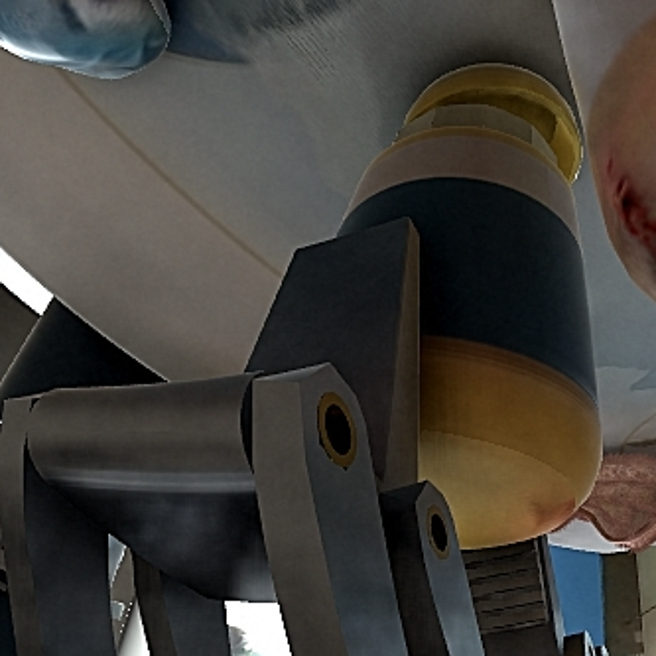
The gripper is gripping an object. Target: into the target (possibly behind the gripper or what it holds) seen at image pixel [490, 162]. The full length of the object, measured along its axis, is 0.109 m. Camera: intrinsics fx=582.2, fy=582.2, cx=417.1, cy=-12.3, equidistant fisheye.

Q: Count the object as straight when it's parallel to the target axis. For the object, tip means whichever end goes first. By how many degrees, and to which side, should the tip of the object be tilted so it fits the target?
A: 4° to the left
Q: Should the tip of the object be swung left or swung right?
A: It should be swung left.
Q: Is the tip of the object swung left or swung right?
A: It's swung right.
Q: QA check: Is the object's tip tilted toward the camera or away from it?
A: The tip is tilted 8° away from the camera.
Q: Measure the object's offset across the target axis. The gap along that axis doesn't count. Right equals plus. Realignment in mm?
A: 6 mm
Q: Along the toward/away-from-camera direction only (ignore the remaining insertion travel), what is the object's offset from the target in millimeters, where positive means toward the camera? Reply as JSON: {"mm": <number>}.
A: {"mm": 4}
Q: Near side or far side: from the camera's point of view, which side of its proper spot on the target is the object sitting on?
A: Near side
